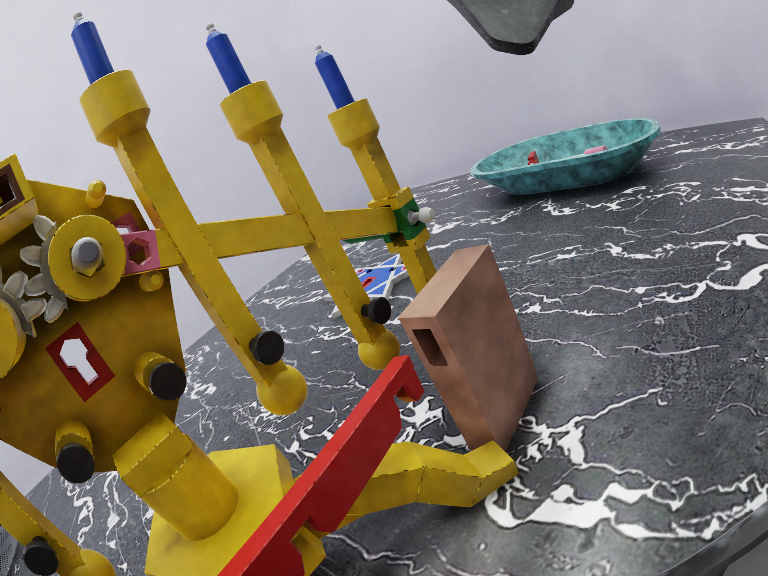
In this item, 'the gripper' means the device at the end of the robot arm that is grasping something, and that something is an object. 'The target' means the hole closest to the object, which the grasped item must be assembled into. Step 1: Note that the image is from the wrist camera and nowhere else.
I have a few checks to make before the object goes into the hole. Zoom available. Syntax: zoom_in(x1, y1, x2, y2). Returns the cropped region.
zoom_in(240, 270, 500, 530)
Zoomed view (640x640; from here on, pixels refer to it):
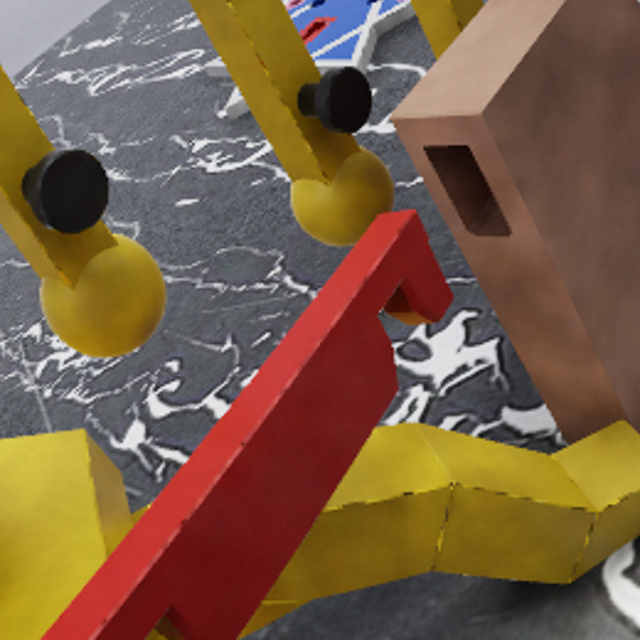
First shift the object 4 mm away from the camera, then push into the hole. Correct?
Not yet. Swing the object's rear end 2° left and 13° away from the camera, pivoting on its leading end. Then make that move, and push it straight in.
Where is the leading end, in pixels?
(419, 256)
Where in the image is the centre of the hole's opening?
(469, 192)
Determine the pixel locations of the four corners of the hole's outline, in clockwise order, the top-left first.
(421, 146), (468, 144), (515, 237), (469, 235)
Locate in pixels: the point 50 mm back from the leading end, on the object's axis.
(218, 543)
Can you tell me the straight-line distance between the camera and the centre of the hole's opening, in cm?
14.2 cm
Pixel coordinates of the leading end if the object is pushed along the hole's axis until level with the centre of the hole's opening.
(476, 179)
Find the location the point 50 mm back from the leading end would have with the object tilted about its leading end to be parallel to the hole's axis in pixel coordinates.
(184, 556)
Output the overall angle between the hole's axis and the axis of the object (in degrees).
13°
